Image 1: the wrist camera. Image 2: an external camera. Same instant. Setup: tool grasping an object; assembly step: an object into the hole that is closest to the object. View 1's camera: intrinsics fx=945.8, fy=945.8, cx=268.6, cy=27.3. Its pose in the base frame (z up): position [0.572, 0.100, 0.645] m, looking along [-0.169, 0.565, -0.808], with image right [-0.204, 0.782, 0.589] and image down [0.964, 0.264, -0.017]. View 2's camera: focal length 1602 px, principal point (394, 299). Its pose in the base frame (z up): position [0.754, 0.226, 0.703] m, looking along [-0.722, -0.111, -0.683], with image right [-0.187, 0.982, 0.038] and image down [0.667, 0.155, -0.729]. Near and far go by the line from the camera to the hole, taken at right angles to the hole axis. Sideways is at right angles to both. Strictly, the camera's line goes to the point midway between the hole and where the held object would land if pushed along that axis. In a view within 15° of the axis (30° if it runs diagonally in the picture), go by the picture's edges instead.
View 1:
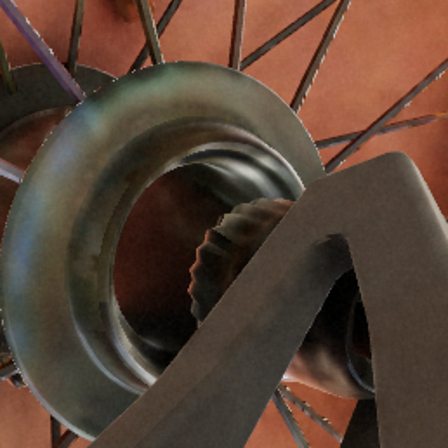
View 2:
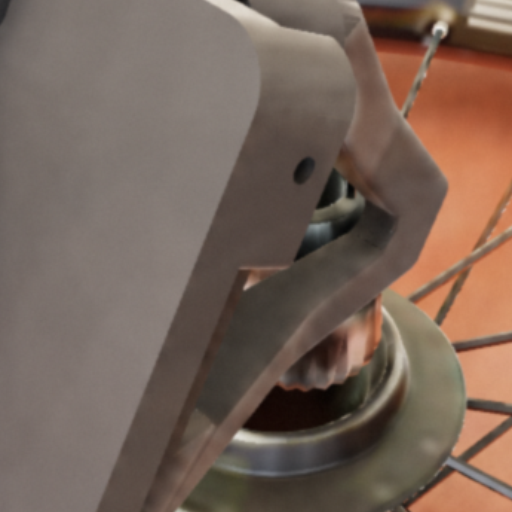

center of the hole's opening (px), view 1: (219, 264)
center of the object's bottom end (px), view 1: (250, 277)
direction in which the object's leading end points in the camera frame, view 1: [-0.59, 0.03, 0.80]
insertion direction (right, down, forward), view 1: [-0.59, 0.02, 0.81]
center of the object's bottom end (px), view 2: (302, 342)
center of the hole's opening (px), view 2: (279, 347)
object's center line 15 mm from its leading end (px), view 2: (303, 268)
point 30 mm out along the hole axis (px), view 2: (277, 197)
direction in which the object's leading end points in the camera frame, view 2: [-0.04, 0.74, 0.67]
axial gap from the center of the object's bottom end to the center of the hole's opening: 2.9 mm
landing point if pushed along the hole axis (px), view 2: (303, 355)
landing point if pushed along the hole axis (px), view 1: (239, 273)

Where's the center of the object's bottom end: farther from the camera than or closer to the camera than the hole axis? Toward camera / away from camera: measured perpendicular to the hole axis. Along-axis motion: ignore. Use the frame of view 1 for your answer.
farther

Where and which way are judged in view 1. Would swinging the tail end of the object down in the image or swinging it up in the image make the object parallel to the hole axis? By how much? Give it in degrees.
1° down

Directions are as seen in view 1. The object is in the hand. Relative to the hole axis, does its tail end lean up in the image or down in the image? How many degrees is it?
1° up
